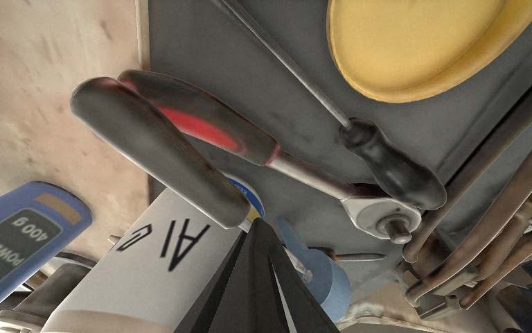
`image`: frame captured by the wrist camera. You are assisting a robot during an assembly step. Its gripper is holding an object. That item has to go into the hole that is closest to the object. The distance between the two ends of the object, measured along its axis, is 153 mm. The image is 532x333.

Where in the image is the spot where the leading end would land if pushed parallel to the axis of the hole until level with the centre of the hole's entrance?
(308, 274)
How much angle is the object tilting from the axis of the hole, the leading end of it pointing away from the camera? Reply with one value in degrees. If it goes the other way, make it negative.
0
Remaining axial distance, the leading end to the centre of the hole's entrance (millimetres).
4 mm
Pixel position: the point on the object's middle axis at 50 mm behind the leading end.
(257, 230)
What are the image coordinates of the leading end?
(305, 271)
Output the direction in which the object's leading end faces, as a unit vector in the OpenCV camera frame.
[0.65, 0.69, 0.32]
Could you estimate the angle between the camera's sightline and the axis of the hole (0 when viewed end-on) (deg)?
41 degrees
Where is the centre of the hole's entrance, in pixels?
(307, 276)
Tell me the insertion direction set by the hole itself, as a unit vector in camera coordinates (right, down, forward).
[0.68, 0.65, 0.34]
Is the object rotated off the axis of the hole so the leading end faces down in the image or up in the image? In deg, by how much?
Down, 3 degrees
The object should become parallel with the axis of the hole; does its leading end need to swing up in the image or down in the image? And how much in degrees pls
Up, 3 degrees
